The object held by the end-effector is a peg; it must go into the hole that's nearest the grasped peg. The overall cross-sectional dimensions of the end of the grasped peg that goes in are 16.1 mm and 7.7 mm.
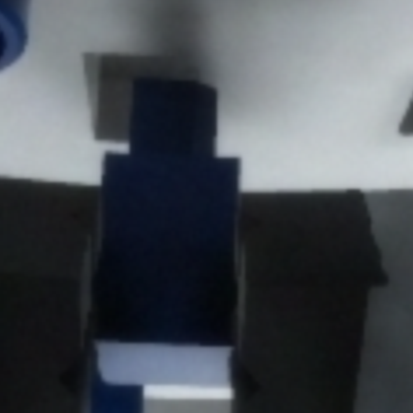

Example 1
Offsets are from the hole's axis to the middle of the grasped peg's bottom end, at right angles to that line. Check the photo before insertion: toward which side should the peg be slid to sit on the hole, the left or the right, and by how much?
The left, 3.2 mm

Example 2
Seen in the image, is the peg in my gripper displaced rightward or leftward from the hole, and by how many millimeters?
Rightward, 3.2 mm
